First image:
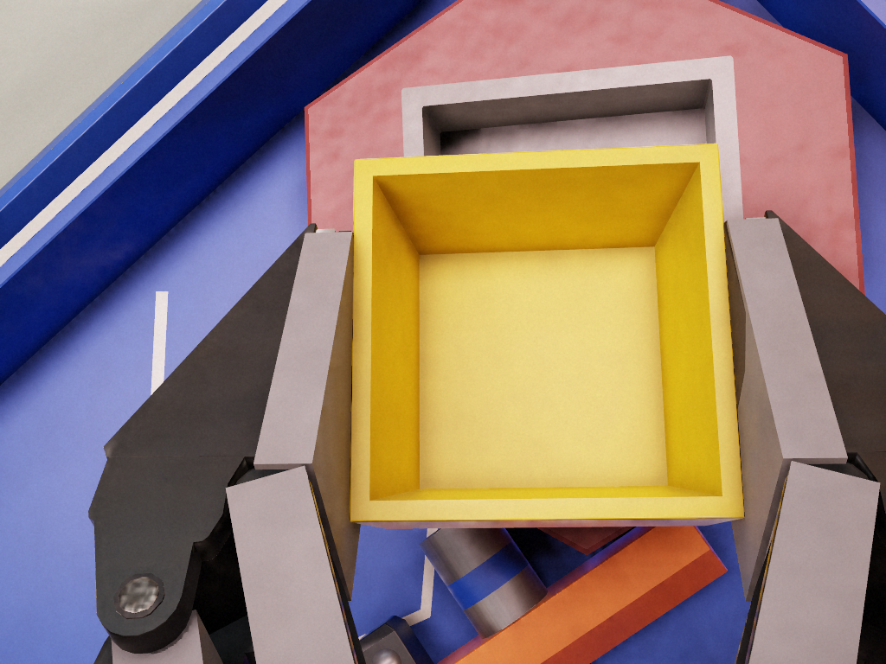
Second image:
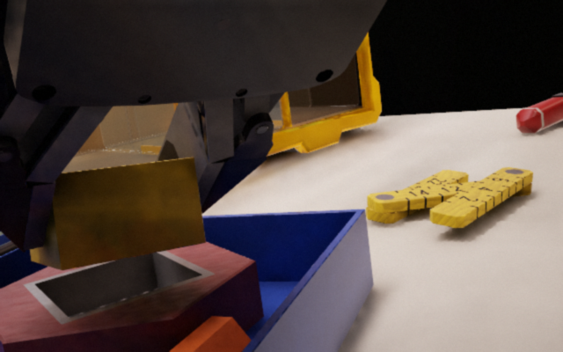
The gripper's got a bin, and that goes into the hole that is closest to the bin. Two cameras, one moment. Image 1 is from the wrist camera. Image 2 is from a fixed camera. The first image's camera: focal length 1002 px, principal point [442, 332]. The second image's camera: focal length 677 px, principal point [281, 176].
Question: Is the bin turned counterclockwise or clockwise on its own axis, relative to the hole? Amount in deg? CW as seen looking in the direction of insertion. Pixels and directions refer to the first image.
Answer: 1° clockwise
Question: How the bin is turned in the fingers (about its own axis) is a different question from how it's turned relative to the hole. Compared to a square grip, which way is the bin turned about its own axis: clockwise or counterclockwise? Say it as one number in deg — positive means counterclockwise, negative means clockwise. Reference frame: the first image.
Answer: 0
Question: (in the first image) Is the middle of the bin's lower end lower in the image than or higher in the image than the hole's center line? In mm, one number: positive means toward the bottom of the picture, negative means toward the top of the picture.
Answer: 22.7
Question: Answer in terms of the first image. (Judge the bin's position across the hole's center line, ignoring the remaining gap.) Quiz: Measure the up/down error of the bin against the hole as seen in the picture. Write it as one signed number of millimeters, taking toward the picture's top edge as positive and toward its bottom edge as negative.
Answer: -22.7 mm
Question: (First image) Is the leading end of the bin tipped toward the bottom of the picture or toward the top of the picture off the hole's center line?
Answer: Down
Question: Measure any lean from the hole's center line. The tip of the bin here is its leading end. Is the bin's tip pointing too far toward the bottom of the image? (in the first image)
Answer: Yes
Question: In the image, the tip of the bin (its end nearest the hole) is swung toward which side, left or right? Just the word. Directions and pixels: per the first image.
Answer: left
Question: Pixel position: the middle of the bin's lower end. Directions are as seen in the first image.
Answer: [538, 369]
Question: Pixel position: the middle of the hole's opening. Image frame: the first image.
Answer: [570, 235]
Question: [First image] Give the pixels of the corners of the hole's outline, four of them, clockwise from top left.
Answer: [421, 106], [712, 78], [730, 374], [433, 387]
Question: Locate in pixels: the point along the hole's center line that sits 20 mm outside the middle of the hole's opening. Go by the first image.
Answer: [562, 213]
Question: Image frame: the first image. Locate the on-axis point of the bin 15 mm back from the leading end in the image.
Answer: [538, 349]
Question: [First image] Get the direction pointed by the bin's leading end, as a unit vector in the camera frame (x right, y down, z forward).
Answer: [0.10, 0.22, 0.97]
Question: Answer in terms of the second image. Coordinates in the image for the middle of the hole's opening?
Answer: [115, 279]
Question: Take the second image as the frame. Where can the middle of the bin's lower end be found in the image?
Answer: [115, 252]
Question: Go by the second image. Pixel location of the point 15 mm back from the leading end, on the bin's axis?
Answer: [109, 208]
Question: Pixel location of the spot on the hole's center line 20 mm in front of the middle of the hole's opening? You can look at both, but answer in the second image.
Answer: [106, 227]
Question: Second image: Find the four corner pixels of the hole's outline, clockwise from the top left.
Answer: [34, 284], [151, 250], [202, 274], [69, 318]
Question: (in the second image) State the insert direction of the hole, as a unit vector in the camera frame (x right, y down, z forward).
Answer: [0.13, 0.97, 0.19]
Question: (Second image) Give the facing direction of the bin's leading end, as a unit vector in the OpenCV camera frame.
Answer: [0.13, 0.99, 0.02]
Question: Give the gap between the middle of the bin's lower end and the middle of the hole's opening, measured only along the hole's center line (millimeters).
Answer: 16.4
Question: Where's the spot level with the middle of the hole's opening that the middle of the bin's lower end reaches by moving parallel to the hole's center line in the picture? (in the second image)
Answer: [124, 298]
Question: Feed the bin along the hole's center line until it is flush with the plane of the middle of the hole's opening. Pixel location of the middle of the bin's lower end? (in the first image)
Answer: [547, 372]
